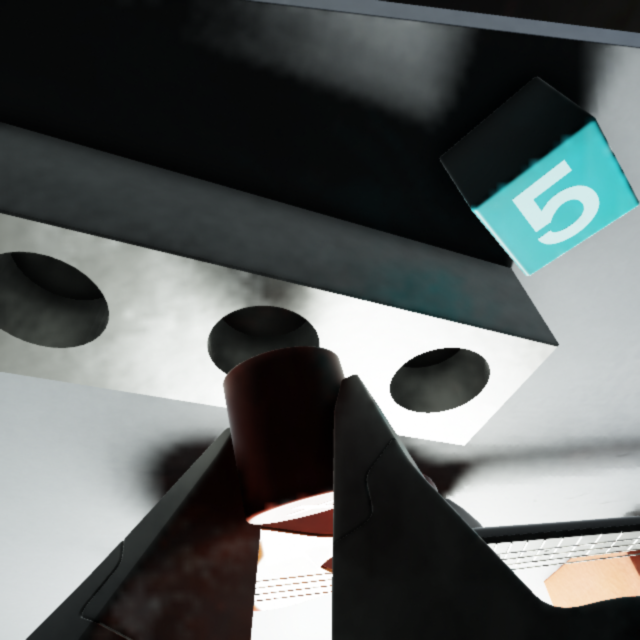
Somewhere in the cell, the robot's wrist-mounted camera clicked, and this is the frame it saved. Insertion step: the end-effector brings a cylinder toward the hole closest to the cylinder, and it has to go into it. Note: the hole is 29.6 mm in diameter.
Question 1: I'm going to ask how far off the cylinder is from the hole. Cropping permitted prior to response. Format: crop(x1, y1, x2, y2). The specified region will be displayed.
crop(80, 230, 450, 600)
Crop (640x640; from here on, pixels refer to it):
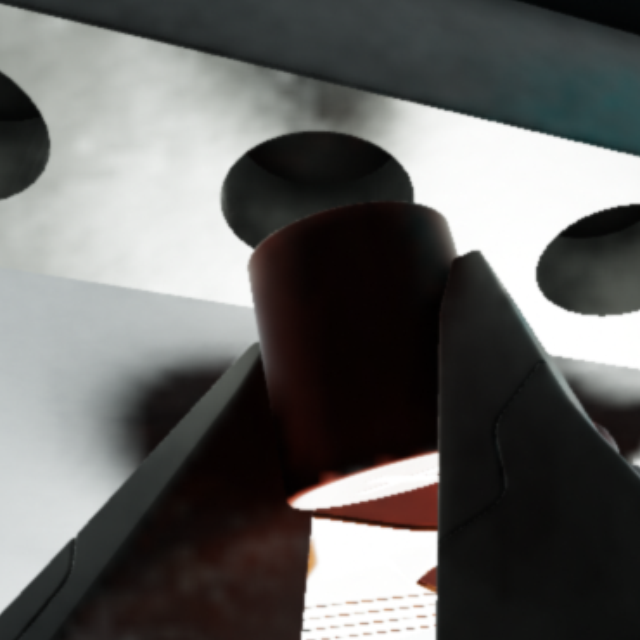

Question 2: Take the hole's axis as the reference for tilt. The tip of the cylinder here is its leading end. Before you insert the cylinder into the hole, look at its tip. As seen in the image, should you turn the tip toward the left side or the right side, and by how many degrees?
The right side, 12 degrees

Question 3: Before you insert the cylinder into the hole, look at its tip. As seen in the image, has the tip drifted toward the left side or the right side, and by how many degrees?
The left side, 12 degrees

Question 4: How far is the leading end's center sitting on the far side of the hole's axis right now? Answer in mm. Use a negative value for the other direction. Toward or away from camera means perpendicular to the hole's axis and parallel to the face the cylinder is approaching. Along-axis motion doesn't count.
-3.0

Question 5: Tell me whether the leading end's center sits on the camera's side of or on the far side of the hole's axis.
Camera's side

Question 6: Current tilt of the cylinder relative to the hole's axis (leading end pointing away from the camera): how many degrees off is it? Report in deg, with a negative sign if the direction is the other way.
-19

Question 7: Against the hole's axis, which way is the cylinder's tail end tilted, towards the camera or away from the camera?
Away
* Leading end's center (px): (349, 245)
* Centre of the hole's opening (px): (318, 203)
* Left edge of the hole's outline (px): (219, 203)
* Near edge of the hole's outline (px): (318, 129)
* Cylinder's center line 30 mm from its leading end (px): (397, 462)
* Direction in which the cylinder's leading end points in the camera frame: [-0.24, -0.85, 0.46]
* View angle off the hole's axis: 45 degrees
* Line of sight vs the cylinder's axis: 67 degrees
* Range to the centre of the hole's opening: 12.7 cm
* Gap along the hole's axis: 11.2 mm
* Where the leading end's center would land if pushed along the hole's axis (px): (348, 190)
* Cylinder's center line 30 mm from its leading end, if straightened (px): (350, 440)
